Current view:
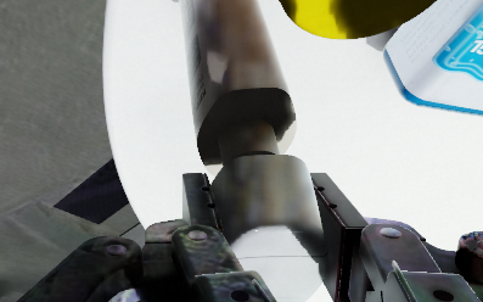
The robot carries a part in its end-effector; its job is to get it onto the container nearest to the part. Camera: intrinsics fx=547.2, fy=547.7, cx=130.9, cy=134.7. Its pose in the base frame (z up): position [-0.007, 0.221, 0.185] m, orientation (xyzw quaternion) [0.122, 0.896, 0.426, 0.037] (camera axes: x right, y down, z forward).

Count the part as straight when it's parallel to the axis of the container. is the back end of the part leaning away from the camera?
no
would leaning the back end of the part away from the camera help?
yes
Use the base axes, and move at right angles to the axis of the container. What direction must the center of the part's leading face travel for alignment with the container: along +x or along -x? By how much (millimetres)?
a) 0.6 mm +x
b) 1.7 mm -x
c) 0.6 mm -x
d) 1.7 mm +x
b
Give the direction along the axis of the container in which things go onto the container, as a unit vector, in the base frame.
[0.00, 0.00, -1.00]
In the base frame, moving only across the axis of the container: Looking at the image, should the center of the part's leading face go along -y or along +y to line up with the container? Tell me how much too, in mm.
+y, 2.0 mm
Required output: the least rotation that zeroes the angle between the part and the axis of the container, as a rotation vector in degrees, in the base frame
[-5, -1, 0]
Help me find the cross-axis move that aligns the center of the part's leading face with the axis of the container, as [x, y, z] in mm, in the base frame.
[-1.7, 2.0, 0.0]
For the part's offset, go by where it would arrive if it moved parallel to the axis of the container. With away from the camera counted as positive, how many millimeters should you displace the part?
2.1 mm
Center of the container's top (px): (253, 168)
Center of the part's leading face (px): (256, 207)
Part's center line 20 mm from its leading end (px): (268, 268)
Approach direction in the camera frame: [-0.04, -0.77, 0.64]
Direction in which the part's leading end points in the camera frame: [0.00, -0.71, 0.70]
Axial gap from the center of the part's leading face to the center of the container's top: 14.9 mm
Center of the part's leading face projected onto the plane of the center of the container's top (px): (247, 165)
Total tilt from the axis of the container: 5°
